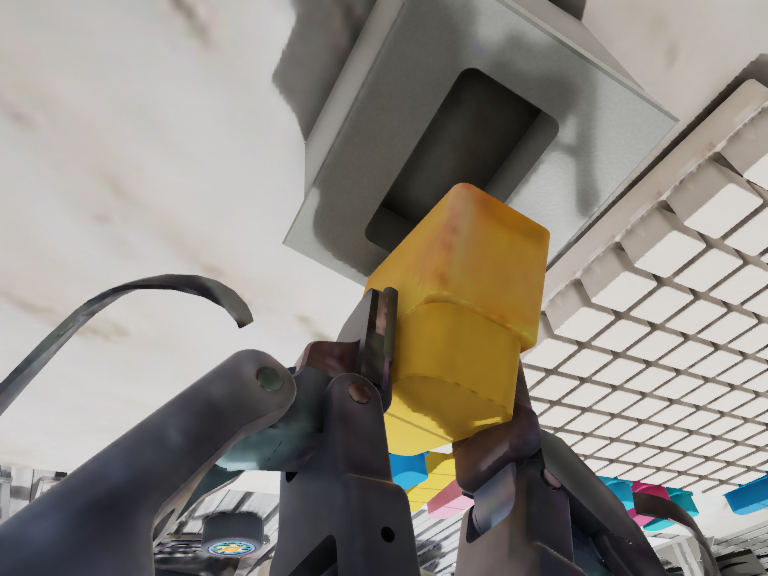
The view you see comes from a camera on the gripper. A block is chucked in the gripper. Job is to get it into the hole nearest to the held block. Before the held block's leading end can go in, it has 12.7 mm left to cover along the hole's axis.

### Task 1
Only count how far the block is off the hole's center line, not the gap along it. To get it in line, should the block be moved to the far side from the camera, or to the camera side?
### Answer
To the camera side, 20.5 mm.

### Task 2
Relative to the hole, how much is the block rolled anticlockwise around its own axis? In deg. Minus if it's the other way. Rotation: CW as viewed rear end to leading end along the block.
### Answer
-1.6

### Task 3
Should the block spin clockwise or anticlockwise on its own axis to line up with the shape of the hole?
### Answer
Anticlockwise

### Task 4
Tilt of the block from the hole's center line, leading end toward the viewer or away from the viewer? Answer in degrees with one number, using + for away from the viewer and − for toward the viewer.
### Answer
-19.9

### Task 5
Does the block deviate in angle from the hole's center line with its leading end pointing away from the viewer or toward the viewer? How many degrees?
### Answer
Toward, 19.9°

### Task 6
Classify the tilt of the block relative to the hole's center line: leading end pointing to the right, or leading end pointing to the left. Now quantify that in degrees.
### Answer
Right, 8.6°

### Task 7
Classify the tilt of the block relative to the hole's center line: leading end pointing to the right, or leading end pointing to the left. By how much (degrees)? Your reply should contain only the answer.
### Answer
Right, 8.6°
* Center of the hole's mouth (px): (453, 185)
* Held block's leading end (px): (448, 260)
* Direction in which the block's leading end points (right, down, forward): [0.25, -0.79, 0.55]
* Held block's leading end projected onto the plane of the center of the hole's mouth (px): (449, 241)
